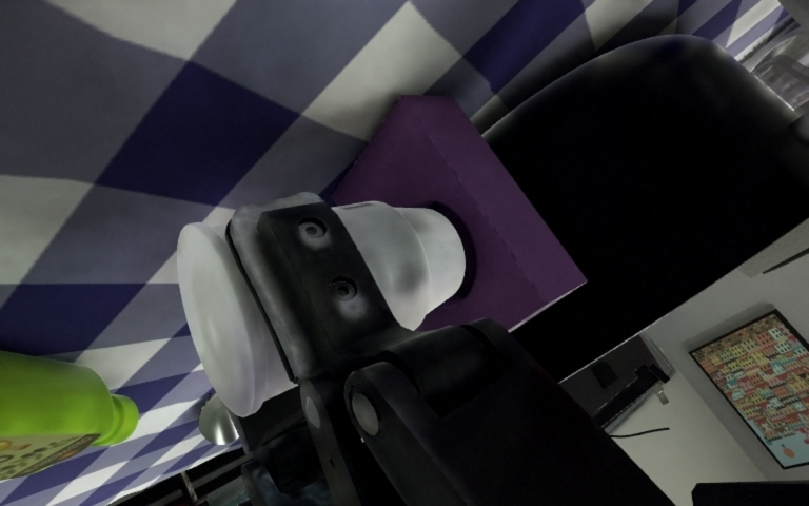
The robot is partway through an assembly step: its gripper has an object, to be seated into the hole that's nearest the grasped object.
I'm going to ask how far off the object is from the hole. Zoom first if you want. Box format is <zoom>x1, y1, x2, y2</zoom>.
<zoom>100, 40, 550, 490</zoom>
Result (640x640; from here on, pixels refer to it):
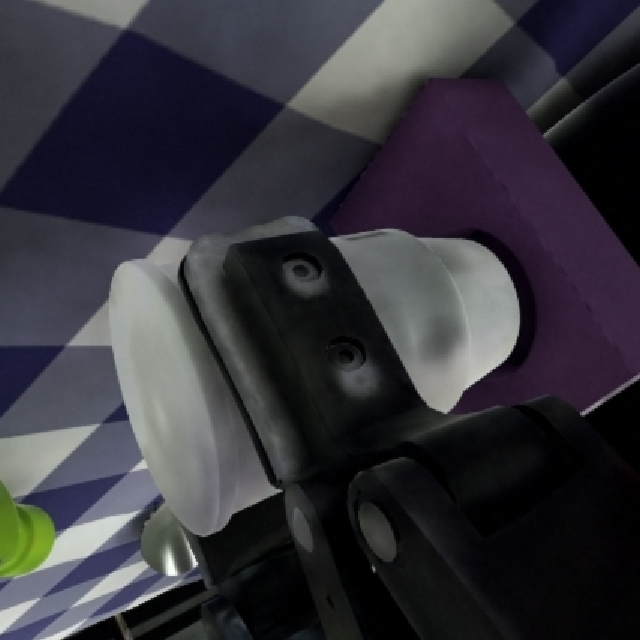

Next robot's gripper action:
Swing the object's tail end 8° toward the viewer, pivoting on its leading end. Shift the object 10.2 mm away from the viewer. Then guide it straight in.
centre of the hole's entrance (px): (470, 306)
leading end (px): (477, 302)
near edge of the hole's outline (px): (531, 287)
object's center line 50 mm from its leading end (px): (272, 365)
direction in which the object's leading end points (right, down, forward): [0.77, -0.23, 0.60]
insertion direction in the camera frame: [0.68, -0.20, 0.71]
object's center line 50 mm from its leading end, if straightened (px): (292, 360)
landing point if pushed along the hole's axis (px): (501, 294)
